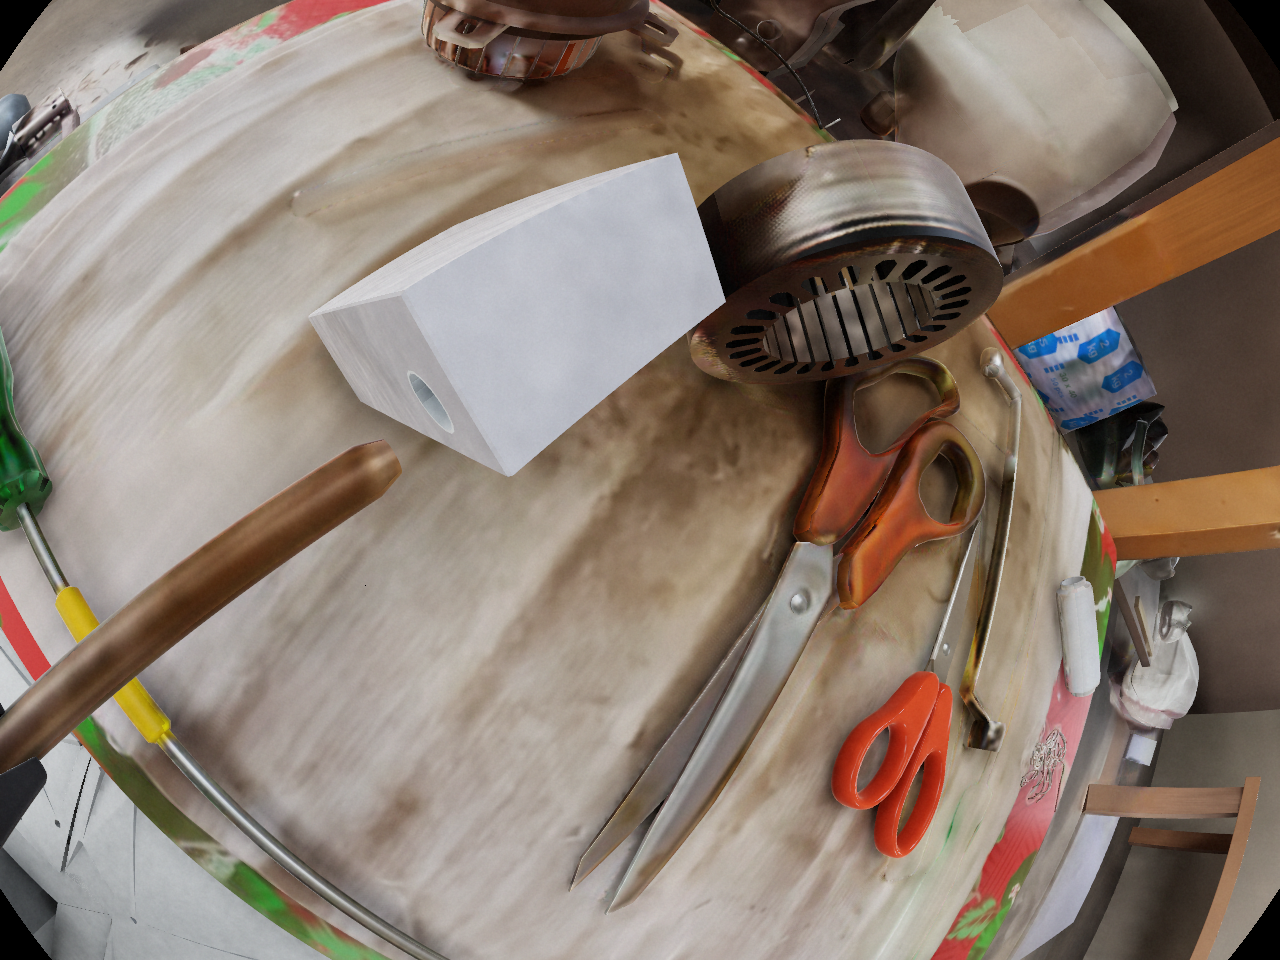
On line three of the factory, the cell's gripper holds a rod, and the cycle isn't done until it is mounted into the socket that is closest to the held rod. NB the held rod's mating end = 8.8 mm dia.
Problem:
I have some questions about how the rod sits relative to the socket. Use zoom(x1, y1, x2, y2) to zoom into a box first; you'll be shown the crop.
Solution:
zoom(200, 310, 500, 610)
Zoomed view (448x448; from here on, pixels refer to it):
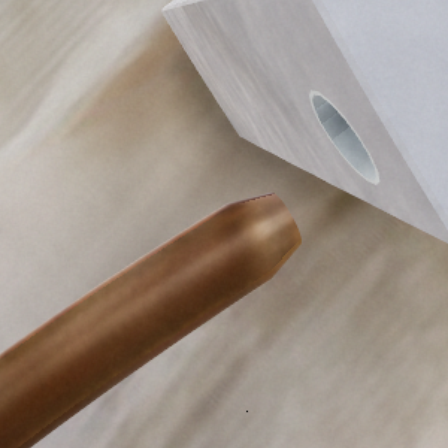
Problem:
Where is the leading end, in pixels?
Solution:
[285, 219]
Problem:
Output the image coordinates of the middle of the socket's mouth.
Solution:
[343, 138]
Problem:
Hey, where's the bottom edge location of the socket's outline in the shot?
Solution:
[374, 180]
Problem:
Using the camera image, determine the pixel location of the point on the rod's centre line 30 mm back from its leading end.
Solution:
[42, 380]
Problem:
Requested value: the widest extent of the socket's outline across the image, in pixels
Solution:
103 px
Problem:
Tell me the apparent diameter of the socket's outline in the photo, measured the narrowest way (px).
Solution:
23 px
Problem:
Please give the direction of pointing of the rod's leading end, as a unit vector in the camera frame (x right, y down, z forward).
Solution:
[0.64, -0.51, 0.57]
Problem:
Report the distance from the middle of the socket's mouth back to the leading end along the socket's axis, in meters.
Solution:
0.0093 m
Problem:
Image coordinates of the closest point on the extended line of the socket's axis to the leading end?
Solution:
[271, 195]
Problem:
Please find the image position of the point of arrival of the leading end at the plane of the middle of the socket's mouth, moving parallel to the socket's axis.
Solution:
[354, 163]
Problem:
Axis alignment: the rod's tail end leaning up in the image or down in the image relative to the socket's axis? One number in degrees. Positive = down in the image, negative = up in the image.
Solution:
-8.0
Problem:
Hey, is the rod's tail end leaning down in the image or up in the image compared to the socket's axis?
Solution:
Up
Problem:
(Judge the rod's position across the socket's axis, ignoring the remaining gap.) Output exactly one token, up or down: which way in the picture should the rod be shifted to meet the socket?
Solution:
up
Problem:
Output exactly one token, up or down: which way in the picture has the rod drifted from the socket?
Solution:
down
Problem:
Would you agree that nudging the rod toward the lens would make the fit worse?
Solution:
No
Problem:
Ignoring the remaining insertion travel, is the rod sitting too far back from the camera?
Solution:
Yes.
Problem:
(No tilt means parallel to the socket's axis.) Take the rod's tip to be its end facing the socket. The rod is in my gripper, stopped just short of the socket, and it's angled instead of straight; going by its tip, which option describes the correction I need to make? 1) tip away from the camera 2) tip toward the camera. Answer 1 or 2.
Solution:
2
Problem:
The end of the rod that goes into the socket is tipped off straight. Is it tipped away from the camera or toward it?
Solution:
away
